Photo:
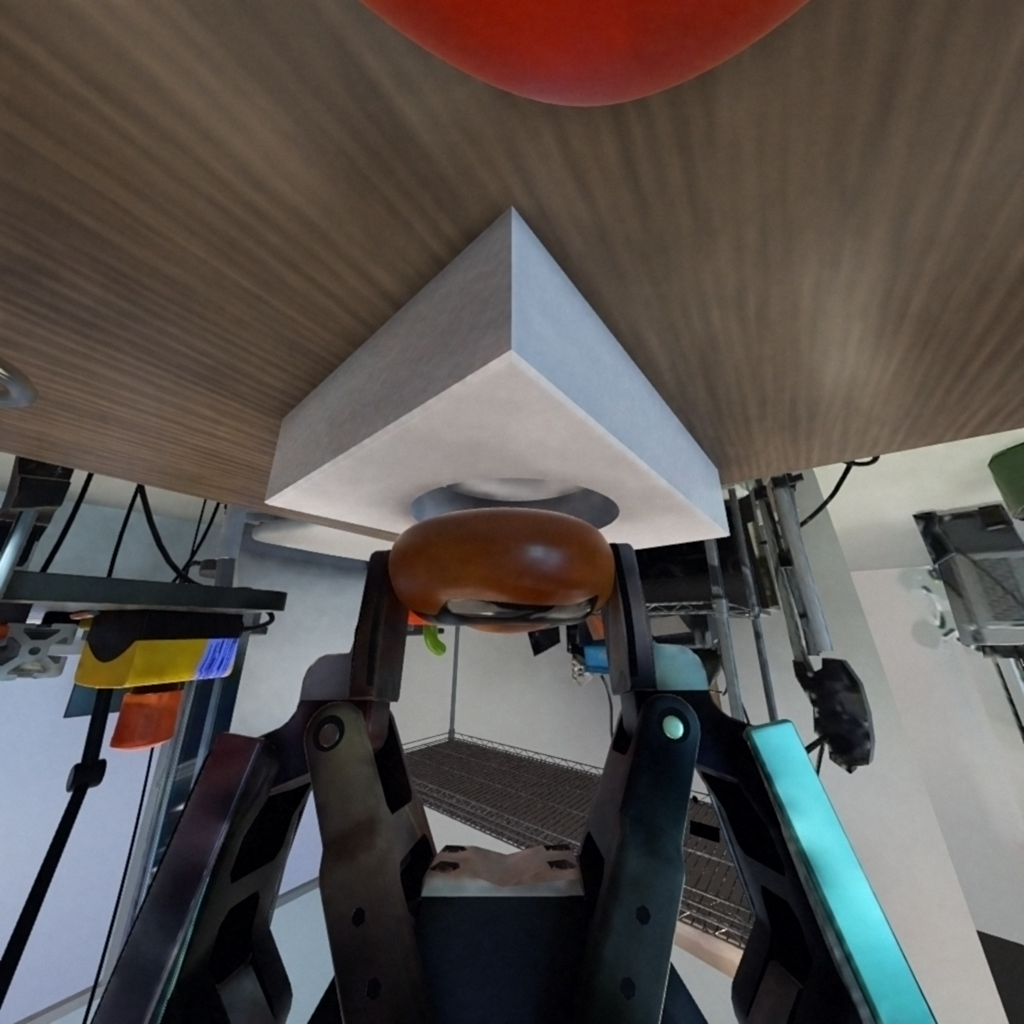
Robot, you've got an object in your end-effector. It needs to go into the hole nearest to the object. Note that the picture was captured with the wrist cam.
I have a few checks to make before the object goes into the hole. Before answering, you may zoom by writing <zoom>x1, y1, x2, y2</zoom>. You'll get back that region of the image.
<zoom>220, 240, 710, 730</zoom>
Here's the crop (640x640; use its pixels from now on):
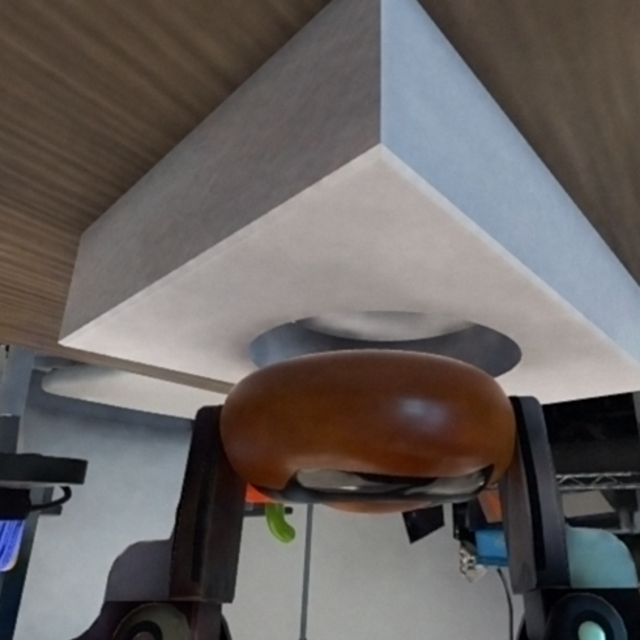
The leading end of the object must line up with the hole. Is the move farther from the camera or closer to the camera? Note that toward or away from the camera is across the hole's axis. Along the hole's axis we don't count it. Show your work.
Leading end at (367, 379), hole at (384, 363)
Gap along the axis ≈ 5.6 mm
Pushed straight in, it lands at (367, 356)
Its miss has a component of 7.0 px closer to the camera
Scale that way ≈ 1.24 px/mm
Offset = 7.0 / 1.24 = 5.6 mm
=> Farther
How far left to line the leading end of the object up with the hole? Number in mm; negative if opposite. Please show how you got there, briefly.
Leading end at (367, 379), hole at (384, 363)
Gap along the axis ≈ 5.6 mm
Pushed straight in, it lands at (367, 356)
Its miss has a component of 16.4 px left
Scale that way ≈ 4.17 px/mm
Offset = 16.4 / 4.17 = 3.9 mm
=> -3.9
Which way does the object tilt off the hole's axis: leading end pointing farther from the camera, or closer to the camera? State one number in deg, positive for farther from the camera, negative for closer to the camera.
-1
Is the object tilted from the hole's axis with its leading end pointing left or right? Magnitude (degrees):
Left, 2 degrees
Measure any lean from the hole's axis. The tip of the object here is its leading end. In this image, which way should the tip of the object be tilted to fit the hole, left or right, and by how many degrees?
Right, 2 degrees
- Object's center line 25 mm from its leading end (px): (370, 492)
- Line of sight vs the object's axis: 76 degrees
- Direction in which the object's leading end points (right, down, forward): [-0.03, -0.96, 0.29]
